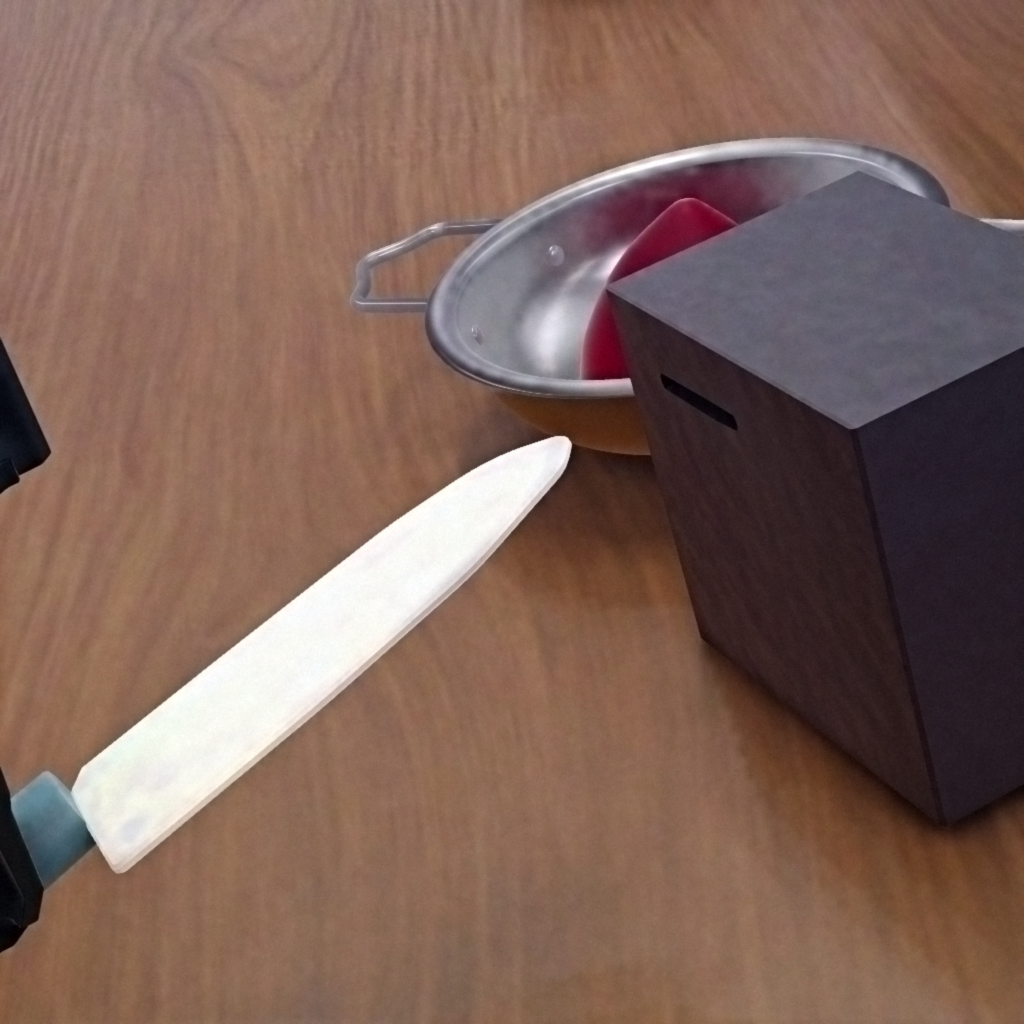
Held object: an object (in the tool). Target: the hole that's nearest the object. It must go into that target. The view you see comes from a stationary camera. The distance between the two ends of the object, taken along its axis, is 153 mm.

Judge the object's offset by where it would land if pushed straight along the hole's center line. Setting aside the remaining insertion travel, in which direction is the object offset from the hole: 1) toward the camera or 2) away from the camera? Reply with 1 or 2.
1
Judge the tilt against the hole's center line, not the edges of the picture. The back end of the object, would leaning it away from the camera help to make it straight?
No
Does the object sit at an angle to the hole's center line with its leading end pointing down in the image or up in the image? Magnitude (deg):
Up, 13°
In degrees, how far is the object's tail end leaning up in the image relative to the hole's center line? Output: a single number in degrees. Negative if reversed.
-13
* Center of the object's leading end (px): (569, 439)
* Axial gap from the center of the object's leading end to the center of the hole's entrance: 25.3 mm
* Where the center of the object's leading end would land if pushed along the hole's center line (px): (724, 366)
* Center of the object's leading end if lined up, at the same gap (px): (548, 472)
